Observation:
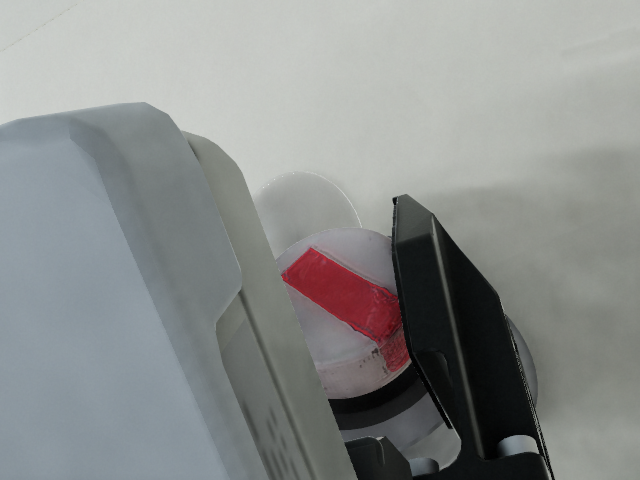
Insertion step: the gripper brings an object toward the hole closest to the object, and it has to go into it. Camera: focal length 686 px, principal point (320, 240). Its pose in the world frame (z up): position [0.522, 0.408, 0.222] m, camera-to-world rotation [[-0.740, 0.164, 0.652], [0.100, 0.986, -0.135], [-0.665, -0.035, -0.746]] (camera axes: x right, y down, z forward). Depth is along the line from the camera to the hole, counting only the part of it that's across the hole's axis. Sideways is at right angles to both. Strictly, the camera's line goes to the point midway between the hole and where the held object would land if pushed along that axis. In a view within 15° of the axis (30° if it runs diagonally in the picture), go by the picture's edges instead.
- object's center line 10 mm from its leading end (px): (335, 301)
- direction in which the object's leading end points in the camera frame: [0.31, 0.63, 0.71]
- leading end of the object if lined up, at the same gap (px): (344, 319)

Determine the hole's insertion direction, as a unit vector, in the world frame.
[0.35, 0.54, -0.76]

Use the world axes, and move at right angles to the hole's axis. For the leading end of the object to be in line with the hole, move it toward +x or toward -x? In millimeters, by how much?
1.3 mm +x
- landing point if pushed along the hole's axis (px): (356, 341)

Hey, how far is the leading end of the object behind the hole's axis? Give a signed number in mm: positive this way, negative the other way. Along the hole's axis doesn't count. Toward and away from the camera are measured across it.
-2.0

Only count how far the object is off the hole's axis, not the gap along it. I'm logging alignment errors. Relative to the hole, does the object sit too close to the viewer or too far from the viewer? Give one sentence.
It sits too close to the viewer.

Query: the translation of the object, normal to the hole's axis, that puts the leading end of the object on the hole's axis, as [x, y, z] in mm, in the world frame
[1.3, -1.5, -0.5]
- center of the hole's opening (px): (352, 335)
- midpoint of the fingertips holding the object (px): (316, 232)

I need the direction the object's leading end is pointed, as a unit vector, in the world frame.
[0.34, 0.56, -0.76]
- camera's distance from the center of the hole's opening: 17.3 cm
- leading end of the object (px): (347, 324)
